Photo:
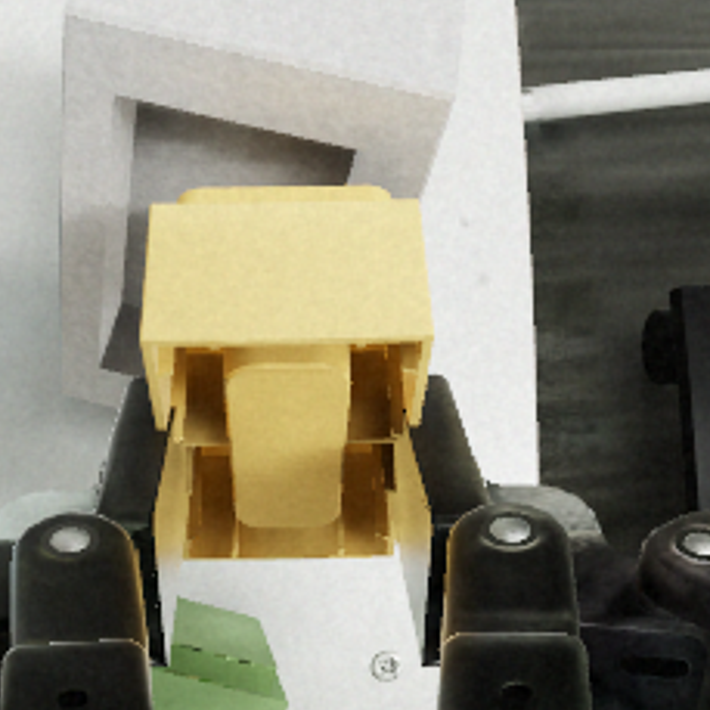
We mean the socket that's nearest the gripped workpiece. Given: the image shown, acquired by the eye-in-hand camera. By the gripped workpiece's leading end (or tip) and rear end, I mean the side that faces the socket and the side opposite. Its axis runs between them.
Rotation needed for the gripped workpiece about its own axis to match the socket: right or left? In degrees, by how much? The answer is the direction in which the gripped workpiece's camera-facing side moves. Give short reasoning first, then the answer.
Across its leading end, its midline runs from [190, 318] to [380, 315]
Matched to the socket, that would run from [190, 311] to [378, 323]
So it's rolled about 8° left
=> right, 8 degrees
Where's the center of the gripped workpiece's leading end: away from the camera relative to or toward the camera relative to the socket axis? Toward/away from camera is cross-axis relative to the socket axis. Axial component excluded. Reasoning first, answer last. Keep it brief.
Leading end at [285, 318], socket at [211, 276]
Gap along the axis ≈ 6.2 mm
Pushed straight in, it lands at [292, 284]
Its miss has a component of 12.1 px toward the camera
Scale that way ≈ 4.21 px/mm
Offset = 12.1 / 4.21 = 2.9 mm
=> toward
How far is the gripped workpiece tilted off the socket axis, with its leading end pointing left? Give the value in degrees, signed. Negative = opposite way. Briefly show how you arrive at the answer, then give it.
Leading end at [285, 318]
20 mm back along its center line: [287, 444]
If it were straight, that would be at [257, 437]
The difference has a component of 30.3 px right
At about 7.71 px/mm, that's 30.3 / 7.71 = 3.9 mm
Its rear end leans asin(3.9 / 20) = 11° that way, so its leading end points left
=> 11
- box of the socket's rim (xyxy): [98, 93, 362, 413]
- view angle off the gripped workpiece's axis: 57 degrees
